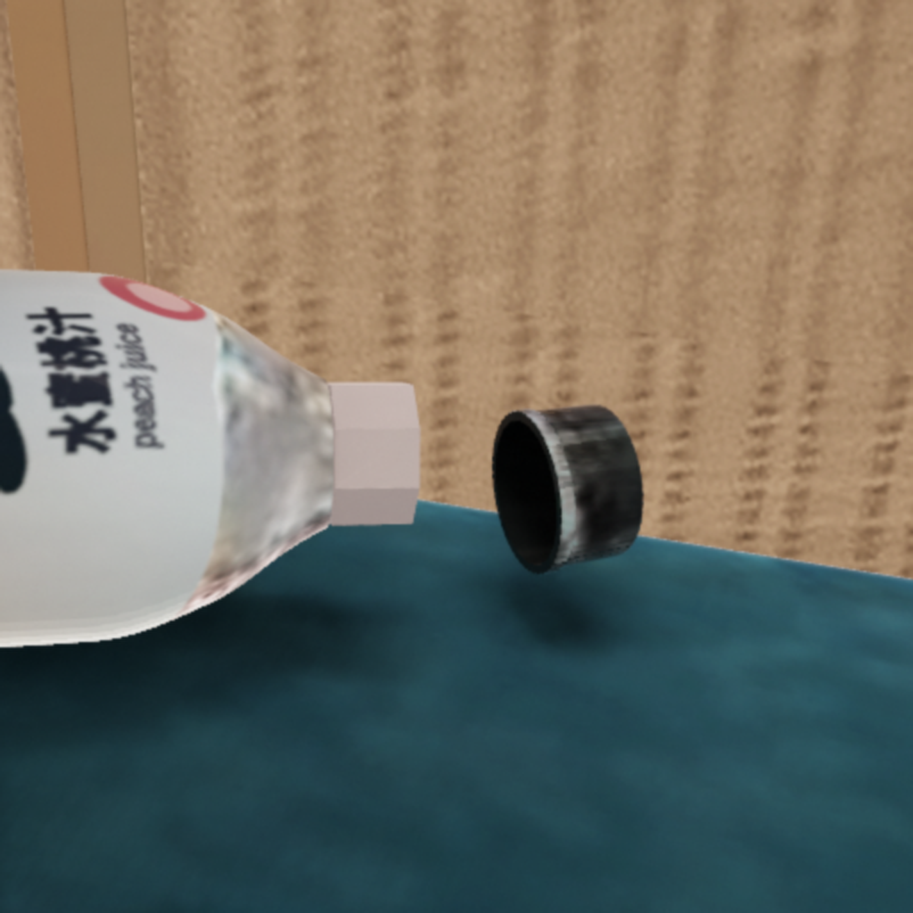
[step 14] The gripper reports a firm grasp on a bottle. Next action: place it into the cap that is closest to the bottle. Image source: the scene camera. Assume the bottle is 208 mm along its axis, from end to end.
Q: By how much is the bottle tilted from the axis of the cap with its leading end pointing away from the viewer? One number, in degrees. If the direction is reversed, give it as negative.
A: -10
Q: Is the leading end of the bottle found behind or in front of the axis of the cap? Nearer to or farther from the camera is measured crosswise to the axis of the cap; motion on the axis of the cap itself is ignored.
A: In front
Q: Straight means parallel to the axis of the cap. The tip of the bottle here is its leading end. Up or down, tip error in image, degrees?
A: Down 8°
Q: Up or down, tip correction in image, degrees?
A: Up 8°
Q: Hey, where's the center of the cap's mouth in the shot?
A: (525, 492)
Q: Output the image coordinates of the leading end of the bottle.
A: (408, 452)
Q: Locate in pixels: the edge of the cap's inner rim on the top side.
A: (513, 419)
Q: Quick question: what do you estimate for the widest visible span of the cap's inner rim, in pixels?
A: 145 px
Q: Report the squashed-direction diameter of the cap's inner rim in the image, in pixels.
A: 58 px
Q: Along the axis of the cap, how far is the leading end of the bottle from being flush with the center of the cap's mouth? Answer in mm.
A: 26.2 mm
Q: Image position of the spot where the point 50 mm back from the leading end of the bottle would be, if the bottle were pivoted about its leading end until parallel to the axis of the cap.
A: (147, 490)
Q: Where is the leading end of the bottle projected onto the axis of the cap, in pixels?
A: (403, 512)
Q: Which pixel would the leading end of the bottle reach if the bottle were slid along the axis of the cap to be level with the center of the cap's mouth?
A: (533, 433)
